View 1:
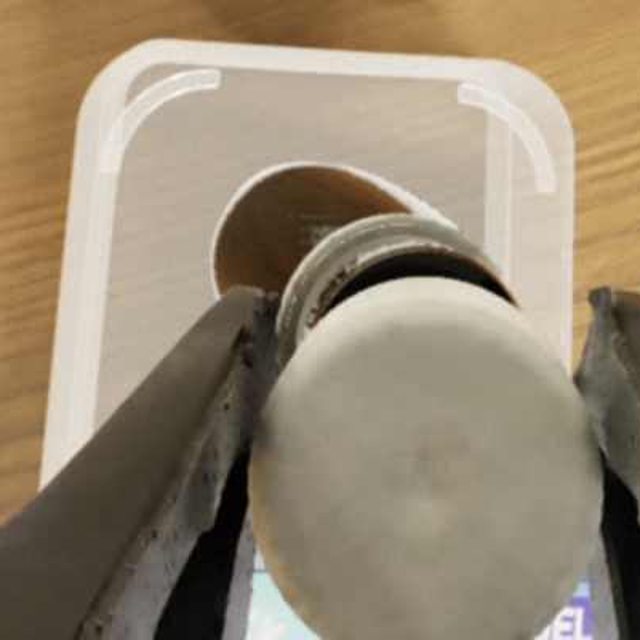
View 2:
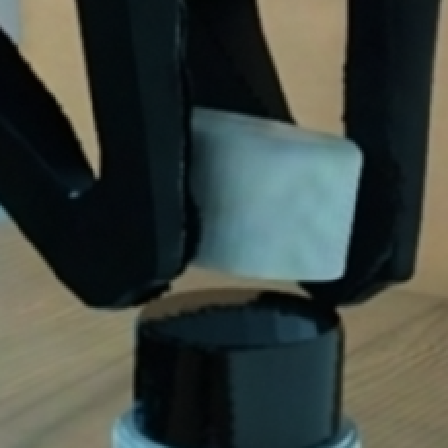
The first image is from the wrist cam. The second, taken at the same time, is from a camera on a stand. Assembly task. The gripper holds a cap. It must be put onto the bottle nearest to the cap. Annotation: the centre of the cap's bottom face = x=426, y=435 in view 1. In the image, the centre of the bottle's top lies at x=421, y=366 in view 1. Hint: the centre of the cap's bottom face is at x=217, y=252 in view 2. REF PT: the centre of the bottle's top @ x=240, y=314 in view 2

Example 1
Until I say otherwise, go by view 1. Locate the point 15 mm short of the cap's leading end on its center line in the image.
x=424, y=485
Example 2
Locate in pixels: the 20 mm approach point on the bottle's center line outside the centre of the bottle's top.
x=461, y=418
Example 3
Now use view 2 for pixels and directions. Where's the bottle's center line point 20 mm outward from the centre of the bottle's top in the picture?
x=244, y=148
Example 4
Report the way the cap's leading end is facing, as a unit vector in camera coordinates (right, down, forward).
[-0.17, 0.96, 0.24]
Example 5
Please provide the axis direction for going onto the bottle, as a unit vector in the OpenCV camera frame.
[-0.01, 0.94, 0.34]
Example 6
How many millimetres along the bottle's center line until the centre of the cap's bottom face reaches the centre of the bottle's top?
6.4 mm
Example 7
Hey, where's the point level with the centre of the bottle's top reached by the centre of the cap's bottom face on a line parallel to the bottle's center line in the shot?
x=215, y=304
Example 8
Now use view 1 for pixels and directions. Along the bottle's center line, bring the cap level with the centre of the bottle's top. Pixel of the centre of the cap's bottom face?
x=415, y=417
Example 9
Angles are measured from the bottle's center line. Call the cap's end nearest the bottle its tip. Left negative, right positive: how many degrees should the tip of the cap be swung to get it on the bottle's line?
-11°
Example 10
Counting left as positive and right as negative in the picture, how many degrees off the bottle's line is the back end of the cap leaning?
11°
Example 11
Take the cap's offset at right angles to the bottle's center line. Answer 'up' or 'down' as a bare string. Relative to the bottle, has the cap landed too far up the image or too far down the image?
down
